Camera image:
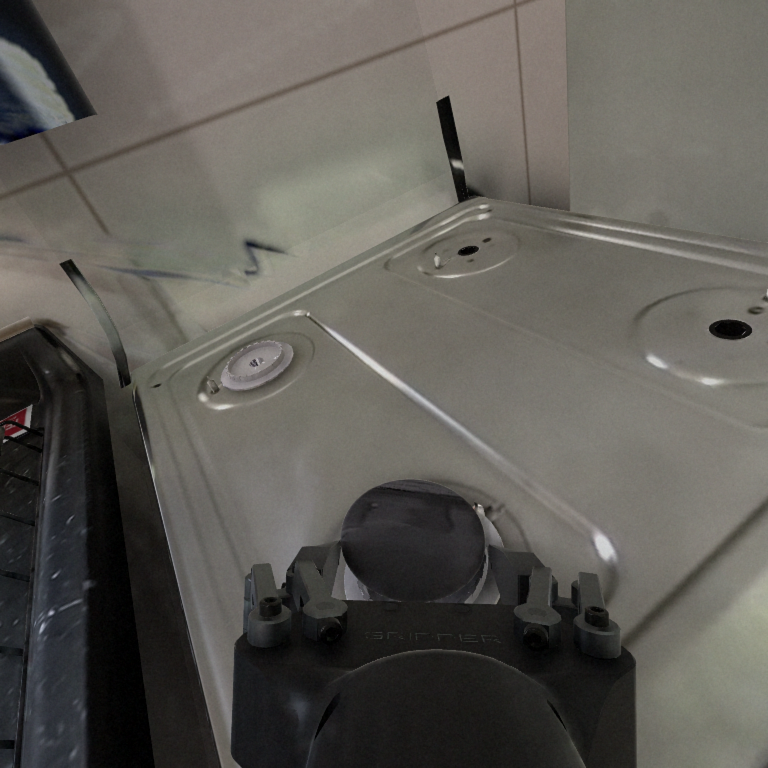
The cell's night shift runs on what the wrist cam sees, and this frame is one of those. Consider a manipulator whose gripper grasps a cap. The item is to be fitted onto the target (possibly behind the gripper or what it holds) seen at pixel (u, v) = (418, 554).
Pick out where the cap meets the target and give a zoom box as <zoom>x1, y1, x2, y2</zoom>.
<zoom>290, 400, 550, 660</zoom>
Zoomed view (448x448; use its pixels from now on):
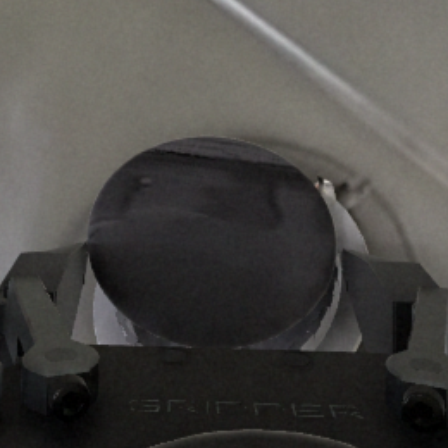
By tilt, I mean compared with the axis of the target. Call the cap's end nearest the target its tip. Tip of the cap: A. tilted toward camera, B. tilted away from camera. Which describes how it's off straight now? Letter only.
A
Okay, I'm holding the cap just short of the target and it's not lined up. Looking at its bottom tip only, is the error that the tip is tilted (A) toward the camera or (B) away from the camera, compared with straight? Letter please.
A
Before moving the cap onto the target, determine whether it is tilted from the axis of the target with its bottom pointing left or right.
Left
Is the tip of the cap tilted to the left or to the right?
The tip is tilted to the left.
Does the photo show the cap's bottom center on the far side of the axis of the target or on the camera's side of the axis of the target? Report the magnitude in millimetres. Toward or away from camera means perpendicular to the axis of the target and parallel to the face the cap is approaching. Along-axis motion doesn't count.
3.6 mm to the far side
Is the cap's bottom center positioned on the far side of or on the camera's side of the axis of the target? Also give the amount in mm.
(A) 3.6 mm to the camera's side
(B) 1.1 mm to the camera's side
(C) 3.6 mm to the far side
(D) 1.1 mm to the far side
C
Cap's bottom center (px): (211, 234)
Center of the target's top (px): (222, 266)
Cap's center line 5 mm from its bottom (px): (211, 222)
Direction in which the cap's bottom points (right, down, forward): [0.01, 0.85, 0.52]
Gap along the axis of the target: 10.9 mm
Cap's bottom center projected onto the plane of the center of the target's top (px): (219, 255)
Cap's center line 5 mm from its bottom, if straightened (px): (207, 224)
